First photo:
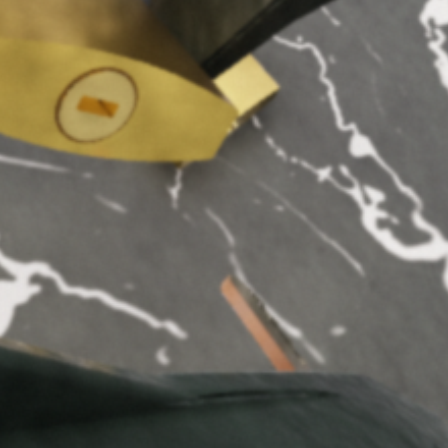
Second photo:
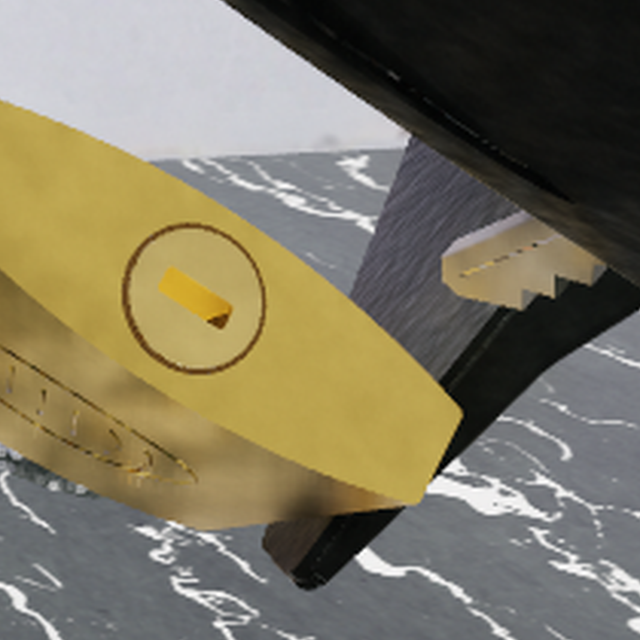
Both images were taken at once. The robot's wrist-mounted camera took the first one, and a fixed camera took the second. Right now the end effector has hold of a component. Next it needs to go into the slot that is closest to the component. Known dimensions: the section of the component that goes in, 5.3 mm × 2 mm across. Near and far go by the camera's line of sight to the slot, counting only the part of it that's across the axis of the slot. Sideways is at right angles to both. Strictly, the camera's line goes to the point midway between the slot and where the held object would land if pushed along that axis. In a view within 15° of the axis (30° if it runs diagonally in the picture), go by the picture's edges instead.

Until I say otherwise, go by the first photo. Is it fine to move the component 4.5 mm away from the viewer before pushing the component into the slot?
No. That move goes the wrong way. Swing the component's rear end 2.5 deg away from the viewer, pivoting on its leading end. Turn it 11.2 deg anticlockwise, as seen from its rear end. Move the component 4.5 mm toward the viewer. Then guide it straight in.
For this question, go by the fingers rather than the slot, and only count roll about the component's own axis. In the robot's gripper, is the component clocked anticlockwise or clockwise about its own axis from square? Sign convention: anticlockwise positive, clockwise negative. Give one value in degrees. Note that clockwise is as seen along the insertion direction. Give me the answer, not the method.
-9.9
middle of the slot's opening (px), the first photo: (97, 106)
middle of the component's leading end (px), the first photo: (228, 280)
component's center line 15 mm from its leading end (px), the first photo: (289, 364)
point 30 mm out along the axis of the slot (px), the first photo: (204, 248)
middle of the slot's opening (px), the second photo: (195, 298)
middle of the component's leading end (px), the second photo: (456, 277)
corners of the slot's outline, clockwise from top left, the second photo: (169, 263), (235, 306), (222, 332), (155, 289)
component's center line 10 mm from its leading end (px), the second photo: (549, 241)
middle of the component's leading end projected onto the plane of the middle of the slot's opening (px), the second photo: (221, 350)
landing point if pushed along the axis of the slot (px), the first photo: (112, 126)
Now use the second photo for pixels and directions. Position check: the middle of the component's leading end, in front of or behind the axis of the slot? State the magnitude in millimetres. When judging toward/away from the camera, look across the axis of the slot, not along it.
behind, 0.5 mm
